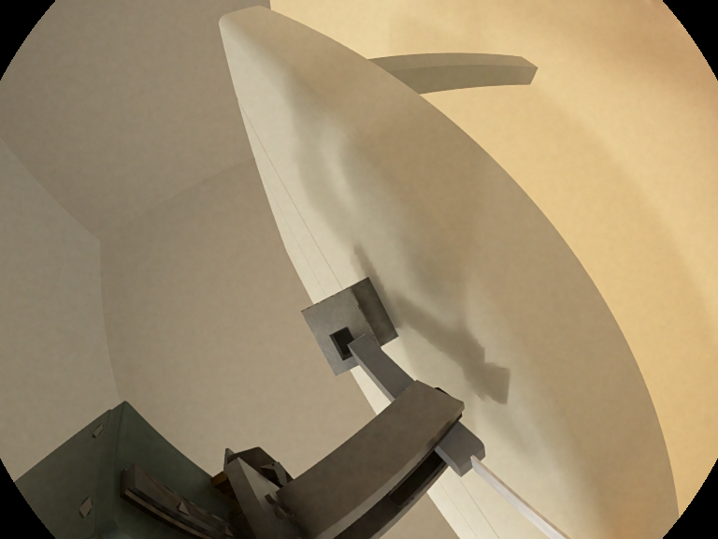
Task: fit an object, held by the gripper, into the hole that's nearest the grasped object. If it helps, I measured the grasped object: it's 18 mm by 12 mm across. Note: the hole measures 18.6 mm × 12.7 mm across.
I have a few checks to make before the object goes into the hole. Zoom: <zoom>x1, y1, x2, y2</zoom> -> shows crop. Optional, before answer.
<zoom>290, 300, 420, 430</zoom>
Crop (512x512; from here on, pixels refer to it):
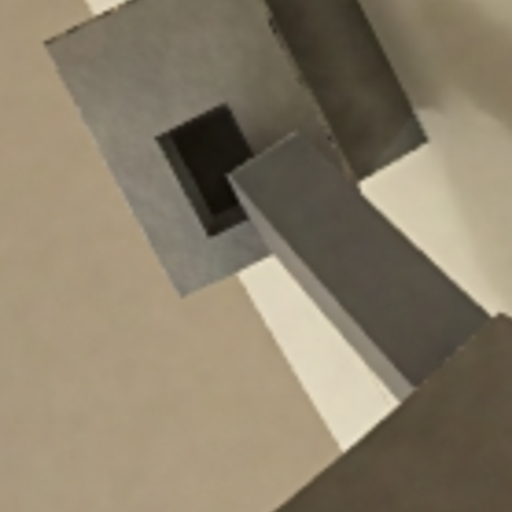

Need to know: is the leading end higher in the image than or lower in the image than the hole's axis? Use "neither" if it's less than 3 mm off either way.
neither

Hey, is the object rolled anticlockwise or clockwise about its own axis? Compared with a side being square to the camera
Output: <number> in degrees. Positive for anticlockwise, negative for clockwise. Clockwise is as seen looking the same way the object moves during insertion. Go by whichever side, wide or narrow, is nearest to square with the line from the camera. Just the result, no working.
-11

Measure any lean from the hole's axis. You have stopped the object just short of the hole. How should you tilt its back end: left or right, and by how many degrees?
Left, 24°

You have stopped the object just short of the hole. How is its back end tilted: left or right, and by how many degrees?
Right, 24°

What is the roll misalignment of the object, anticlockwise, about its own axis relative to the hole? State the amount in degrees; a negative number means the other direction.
1

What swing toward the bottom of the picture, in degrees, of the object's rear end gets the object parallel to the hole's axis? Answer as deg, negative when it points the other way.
-16

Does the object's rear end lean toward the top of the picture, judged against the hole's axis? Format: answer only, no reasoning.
no
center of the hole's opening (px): x=217, y=171
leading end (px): x=274, y=182
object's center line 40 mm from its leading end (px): x=407, y=325
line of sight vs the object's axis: 38°
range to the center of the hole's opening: 17.5 cm
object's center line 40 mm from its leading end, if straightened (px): x=276, y=259
